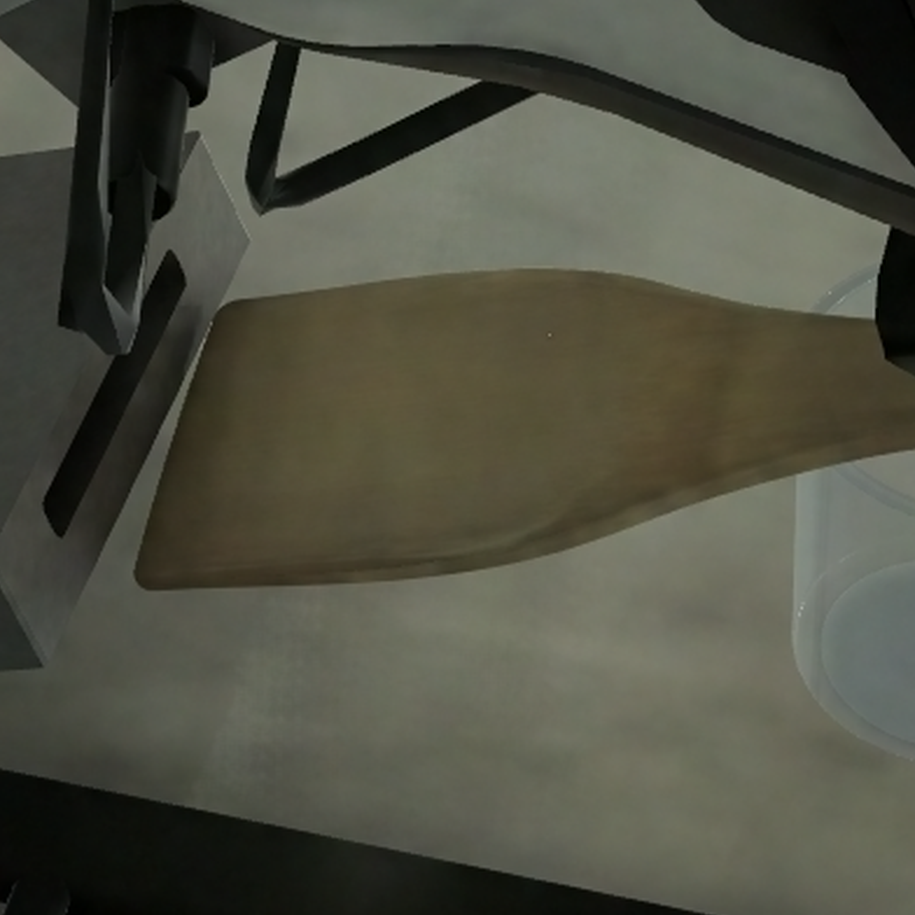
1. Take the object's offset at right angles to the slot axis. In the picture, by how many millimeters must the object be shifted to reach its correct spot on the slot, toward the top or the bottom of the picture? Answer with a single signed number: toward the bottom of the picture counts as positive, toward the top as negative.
-10 mm
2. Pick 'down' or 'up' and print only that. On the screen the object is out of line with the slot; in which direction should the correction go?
up
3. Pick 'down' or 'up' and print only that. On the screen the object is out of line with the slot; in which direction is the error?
down
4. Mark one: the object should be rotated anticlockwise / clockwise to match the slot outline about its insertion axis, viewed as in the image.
clockwise
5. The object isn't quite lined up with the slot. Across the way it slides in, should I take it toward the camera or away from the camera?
toward
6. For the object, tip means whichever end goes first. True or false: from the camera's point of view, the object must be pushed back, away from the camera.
False
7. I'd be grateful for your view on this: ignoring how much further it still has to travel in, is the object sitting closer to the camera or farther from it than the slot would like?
farther
